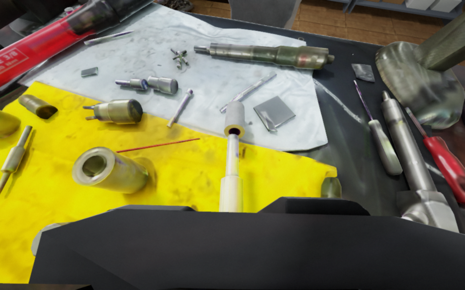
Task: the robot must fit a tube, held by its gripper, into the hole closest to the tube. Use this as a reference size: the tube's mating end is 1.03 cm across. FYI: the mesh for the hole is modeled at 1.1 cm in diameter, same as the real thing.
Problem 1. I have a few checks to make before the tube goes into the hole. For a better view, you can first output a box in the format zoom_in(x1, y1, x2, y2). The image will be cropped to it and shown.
zoom_in(180, 90, 280, 190)
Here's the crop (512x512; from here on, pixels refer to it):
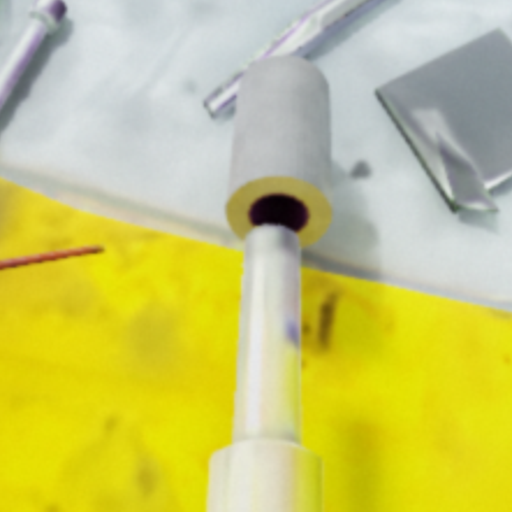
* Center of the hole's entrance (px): (278, 215)
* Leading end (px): (272, 238)
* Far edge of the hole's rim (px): (277, 235)
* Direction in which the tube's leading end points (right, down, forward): [0.02, -0.86, 0.51]
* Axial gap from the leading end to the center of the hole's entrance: 10.7 mm
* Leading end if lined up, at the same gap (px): (277, 256)
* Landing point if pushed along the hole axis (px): (274, 196)
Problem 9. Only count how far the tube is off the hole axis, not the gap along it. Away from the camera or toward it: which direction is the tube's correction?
Away from the camera.
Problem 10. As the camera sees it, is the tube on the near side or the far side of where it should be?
the near side
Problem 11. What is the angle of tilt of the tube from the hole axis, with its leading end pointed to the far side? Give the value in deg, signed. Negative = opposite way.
-9.4
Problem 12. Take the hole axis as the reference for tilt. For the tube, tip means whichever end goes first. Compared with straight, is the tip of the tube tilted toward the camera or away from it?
The tip is tilted 9.4° toward the camera.
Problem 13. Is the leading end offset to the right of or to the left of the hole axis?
Left
